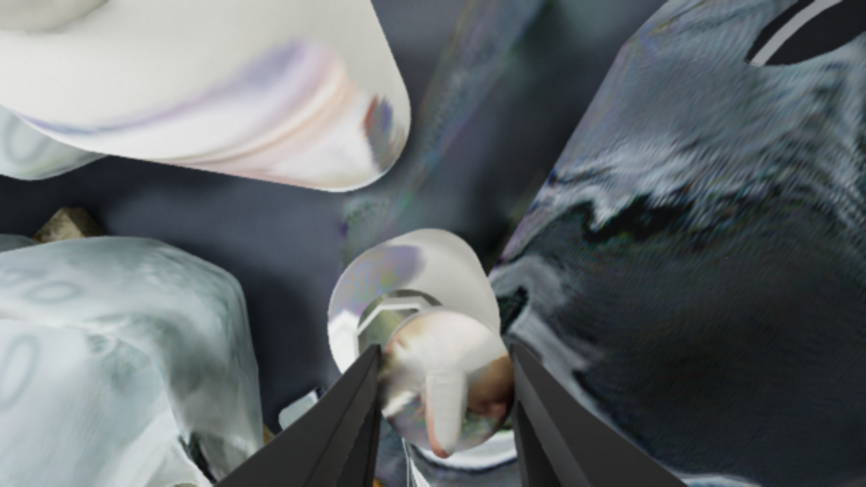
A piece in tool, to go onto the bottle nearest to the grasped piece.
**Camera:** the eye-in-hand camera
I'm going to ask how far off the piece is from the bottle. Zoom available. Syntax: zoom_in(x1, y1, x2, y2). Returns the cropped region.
zoom_in(310, 137, 660, 487)
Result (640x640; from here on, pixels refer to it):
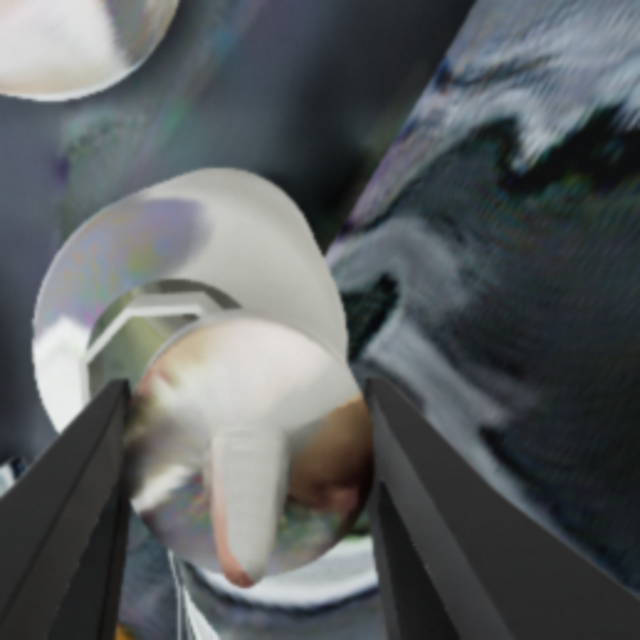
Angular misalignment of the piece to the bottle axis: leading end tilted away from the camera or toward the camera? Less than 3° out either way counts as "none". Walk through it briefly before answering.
If it were straight, the piece would be seen about 23° from end-on
It's seen about 21° from end-on
Its back end leans 23 - 21 = 2° toward the camera, so its leading end points away from the camera
Final answer: none
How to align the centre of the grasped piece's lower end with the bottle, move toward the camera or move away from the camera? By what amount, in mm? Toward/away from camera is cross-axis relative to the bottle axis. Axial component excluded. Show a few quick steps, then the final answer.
Leading end at (247, 420), bottle at (168, 393)
Gap along the axis ≈ 2.8 mm
Pushed straight on, it lands at (248, 413)
Its miss has a component of 1.8 px away from the camera
Scale that way ≈ 5.8 px/mm
Offset = 1.8 / 5.8 = 0.3 mm
Final answer: toward, 0.3 mm
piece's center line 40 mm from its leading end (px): (243, 562)
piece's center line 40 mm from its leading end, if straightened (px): (239, 572)
